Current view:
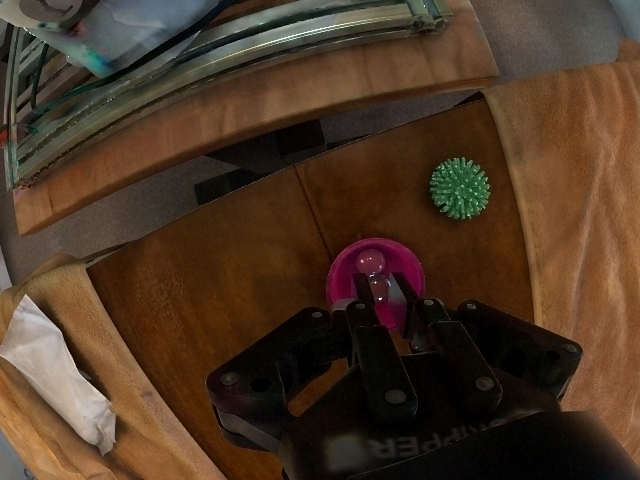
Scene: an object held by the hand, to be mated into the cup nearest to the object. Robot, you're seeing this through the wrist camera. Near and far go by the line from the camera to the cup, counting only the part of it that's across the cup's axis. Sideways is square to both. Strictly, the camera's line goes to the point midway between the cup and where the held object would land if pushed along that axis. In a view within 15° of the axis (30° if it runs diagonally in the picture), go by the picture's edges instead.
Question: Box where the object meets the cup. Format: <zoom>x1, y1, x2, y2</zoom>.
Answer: <zoom>300, 190, 480, 370</zoom>
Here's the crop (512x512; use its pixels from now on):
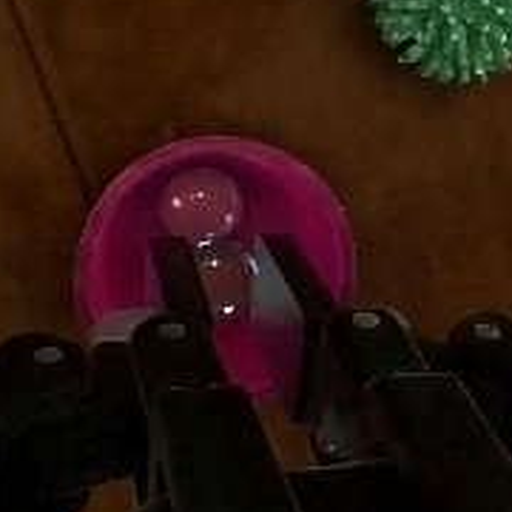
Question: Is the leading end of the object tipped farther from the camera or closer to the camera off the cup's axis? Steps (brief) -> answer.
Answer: Leading end at (215,272)
10 mm back along its center line: (224,297)
If it were straight, that would be at (222,287)
The difference has a component of 10.1 px farther from the camera
At about 4.92 px/mm, that's 10.1 / 4.92 = 2.1 mm
Its rear end leans asin(2.1 / 10) = 12° that way, so its leading end points closer to the camera
Final answer: closer
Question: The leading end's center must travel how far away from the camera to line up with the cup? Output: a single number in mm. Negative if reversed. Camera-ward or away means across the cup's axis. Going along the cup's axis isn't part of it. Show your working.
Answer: Leading end at (215,272), cup at (219,282)
Gap along the axis ≈ 2.3 mm
Pushed straight in, it lands at (213,269)
Its miss has a component of 14.4 px closer to the camera
Scale that way ≈ 4.63 px/mm
Offset = 14.4 / 4.63 = 3.1 mm
Final answer: 3.1
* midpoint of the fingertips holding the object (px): (215,280)
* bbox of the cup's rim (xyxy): [86, 151, 346, 402]
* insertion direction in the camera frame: [0.04, -0.14, 0.99]
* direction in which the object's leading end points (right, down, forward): [-0.01, -0.34, 0.94]
